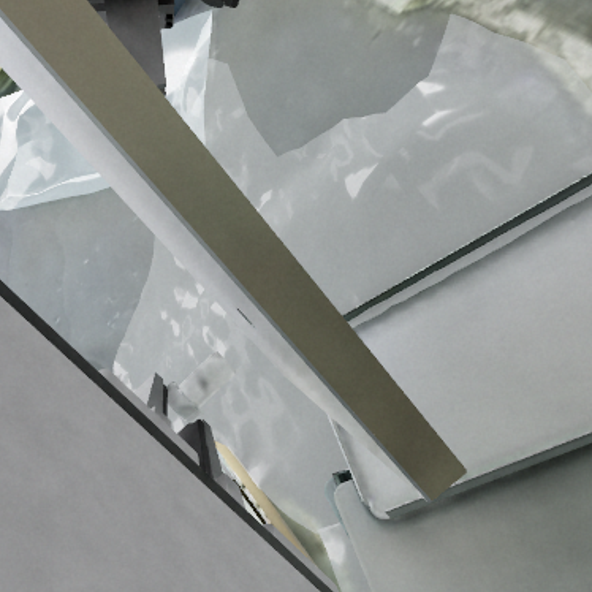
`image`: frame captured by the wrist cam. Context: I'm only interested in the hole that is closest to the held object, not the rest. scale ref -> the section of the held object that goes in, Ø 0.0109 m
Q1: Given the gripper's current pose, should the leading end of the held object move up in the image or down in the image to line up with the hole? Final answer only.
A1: Up
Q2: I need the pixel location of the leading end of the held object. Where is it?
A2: (226, 361)
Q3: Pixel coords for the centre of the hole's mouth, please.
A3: (247, 319)
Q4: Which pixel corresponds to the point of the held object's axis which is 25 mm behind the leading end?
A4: (176, 409)
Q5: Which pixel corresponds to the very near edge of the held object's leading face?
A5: (227, 361)
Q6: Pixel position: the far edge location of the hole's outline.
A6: (247, 320)
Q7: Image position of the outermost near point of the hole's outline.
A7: (248, 318)
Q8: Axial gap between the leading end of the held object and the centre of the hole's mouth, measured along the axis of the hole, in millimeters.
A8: 15.0 mm
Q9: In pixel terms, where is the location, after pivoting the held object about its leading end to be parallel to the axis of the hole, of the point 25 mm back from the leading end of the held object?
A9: (176, 409)
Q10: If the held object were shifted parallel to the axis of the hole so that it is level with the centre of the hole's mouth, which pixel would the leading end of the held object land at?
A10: (257, 331)
